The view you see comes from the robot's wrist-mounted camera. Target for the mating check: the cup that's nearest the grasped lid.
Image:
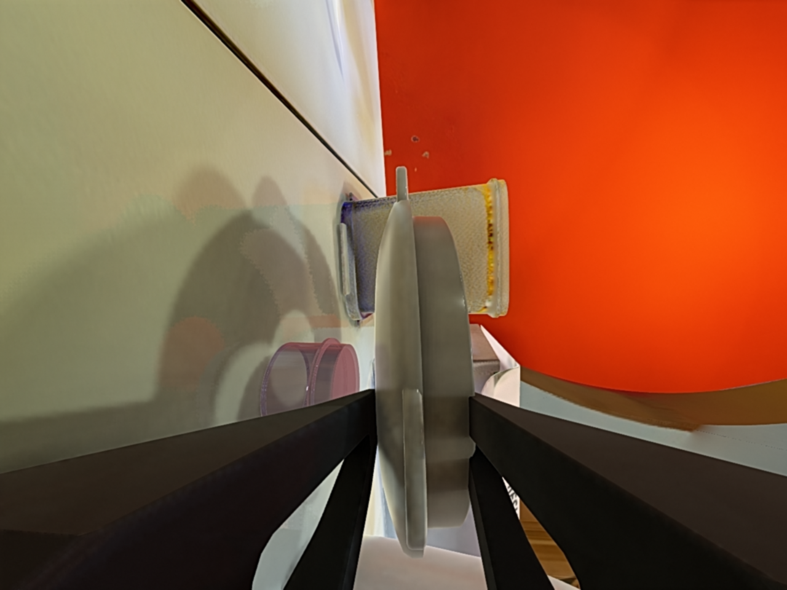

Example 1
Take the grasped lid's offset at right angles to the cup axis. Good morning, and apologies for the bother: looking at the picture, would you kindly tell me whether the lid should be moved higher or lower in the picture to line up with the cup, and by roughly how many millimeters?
Lower, by 14.7 mm
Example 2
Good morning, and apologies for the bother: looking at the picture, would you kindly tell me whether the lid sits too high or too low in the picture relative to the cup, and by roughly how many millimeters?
Too high, by 14.7 mm
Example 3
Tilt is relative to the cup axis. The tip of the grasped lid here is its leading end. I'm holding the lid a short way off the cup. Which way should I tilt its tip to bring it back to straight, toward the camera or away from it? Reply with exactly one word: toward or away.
away
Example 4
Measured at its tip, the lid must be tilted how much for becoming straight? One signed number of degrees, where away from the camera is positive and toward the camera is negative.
+7°
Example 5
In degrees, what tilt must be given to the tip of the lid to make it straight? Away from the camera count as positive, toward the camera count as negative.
+7°
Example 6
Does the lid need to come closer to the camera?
Yes.
